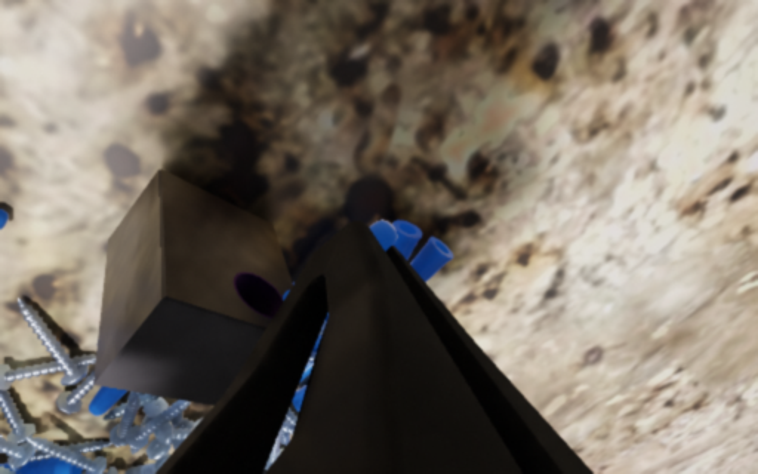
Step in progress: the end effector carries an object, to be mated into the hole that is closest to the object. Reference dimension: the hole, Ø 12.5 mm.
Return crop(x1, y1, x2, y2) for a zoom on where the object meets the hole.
crop(170, 140, 410, 380)
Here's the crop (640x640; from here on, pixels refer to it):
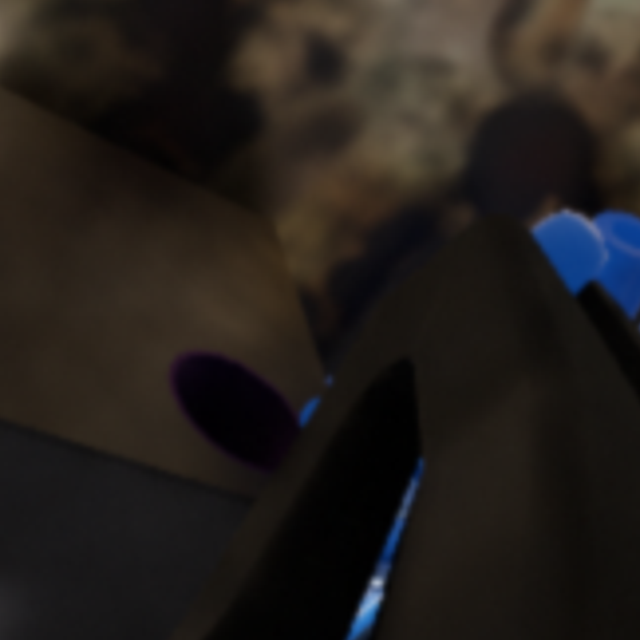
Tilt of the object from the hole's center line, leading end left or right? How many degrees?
Left, 5°
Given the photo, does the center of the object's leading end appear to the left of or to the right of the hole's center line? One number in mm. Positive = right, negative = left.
8.3
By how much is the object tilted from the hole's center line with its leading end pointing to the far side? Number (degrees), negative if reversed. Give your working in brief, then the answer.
Leading end at (344,448)
20 mm back along its center line: (515,296)
If it were straight, that would be at (501,277)
The difference has a component of 3.5 px to the near side
At about 3.98 px/mm, that's 3.5 / 3.98 = 0.9 mm
Its rear end leans asin(0.9 / 20) = 3° that way, so its leading end points to the far side
Answer: 3
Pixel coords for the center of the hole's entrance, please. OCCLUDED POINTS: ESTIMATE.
(241,410)
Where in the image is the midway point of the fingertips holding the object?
(490,294)
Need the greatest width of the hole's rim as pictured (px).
155 px
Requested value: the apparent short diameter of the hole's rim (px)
78 px
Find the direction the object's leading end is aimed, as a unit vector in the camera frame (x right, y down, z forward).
[-0.71, 0.63, 0.30]
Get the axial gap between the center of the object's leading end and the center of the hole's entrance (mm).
3.0 mm
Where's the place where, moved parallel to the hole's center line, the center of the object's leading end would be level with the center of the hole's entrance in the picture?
(322,472)
